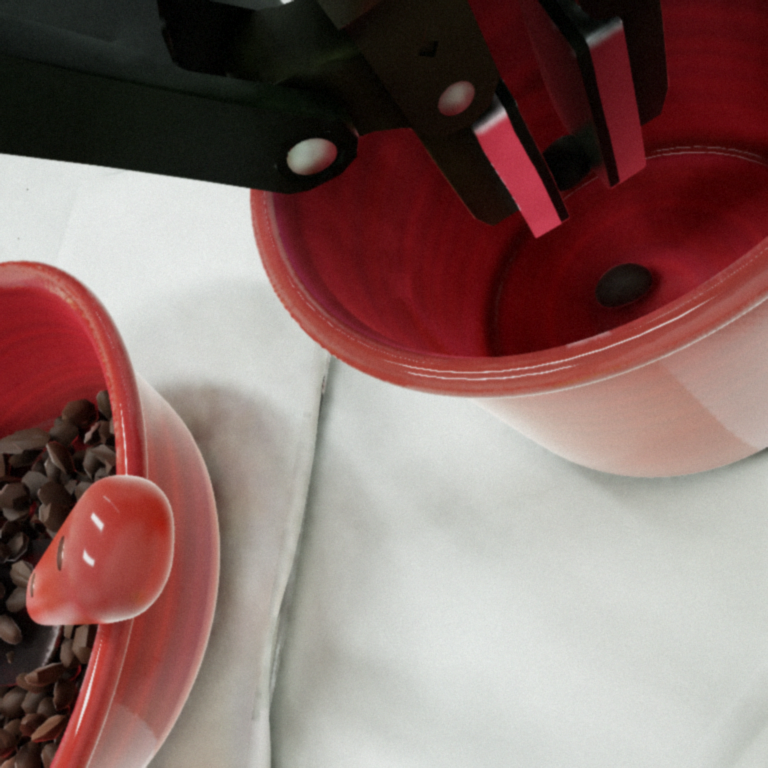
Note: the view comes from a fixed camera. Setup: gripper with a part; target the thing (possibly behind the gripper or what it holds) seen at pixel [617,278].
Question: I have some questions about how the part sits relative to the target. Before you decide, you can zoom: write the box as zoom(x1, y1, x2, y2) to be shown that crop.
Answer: zoom(480, 100, 690, 310)
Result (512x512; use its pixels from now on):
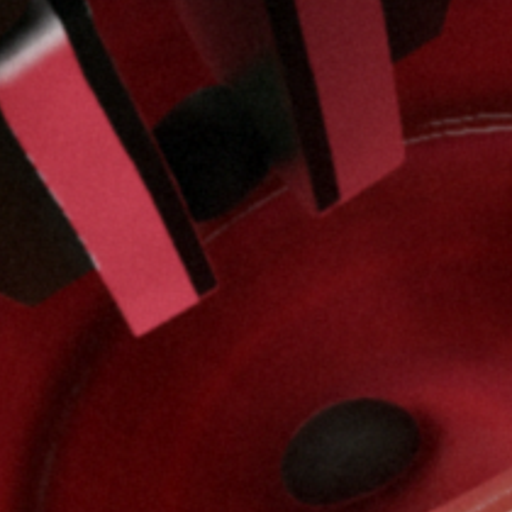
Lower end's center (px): (211,168)
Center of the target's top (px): (334,435)
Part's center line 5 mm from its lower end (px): (193,133)
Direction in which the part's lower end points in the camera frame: [0.47, 0.24, 0.85]
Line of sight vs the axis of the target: 29°
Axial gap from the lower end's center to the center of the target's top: 34.1 mm
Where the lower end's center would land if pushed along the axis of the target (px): (331,375)
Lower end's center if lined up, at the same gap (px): (214,238)
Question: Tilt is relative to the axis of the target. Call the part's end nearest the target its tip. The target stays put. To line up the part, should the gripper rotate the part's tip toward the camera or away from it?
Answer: Rotate the tip 5° toward the camera.
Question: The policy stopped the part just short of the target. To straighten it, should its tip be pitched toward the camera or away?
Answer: Its tip should be pitched toward the camera.
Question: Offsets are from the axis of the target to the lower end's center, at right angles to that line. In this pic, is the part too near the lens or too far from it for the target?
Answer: Too far
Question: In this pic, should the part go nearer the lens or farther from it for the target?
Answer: Nearer
